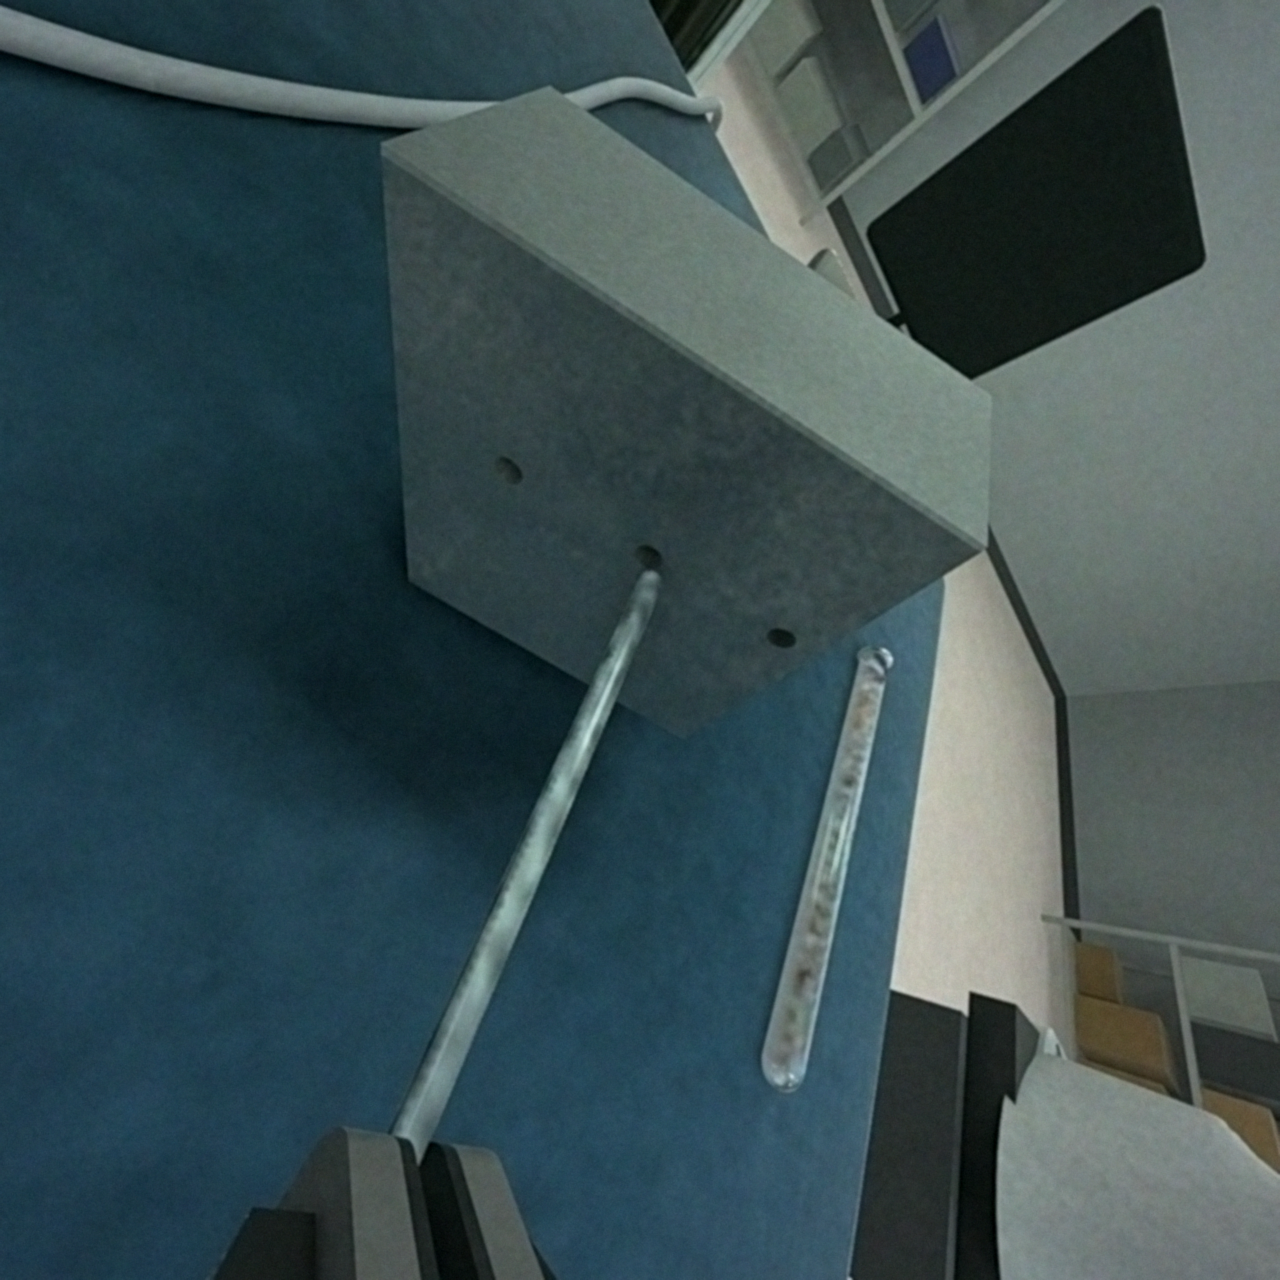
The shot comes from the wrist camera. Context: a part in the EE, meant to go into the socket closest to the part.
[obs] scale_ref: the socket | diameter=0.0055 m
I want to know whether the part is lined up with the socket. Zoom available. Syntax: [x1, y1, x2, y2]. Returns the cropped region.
[490, 510, 690, 710]
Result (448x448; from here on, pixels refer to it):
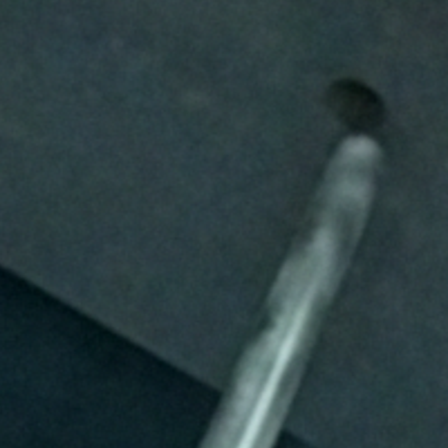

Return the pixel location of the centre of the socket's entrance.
(356, 105)

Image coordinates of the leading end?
(366, 149)

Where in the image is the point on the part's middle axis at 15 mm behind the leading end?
(301, 296)

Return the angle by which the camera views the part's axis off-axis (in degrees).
51.3

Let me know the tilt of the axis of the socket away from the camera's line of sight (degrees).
48.8

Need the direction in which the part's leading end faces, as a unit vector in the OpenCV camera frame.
[0.33, -0.79, 0.52]

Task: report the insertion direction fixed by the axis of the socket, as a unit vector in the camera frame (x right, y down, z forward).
[0.39, -0.75, 0.54]

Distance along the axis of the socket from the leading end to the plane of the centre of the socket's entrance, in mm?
2.3 mm

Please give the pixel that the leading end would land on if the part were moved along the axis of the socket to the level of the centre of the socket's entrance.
(376, 130)

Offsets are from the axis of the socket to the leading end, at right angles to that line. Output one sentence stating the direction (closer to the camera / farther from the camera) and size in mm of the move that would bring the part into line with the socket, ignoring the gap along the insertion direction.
Move it 1.4 mm closer to the camera.

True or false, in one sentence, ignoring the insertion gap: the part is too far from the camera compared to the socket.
True, it is too far from the camera.

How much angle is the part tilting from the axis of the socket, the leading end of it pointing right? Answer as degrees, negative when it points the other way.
-3.9

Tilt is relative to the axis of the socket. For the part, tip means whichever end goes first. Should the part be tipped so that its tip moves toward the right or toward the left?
Its tip should move toward the right.

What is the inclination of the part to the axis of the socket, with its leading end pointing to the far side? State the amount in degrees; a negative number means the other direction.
-0.7
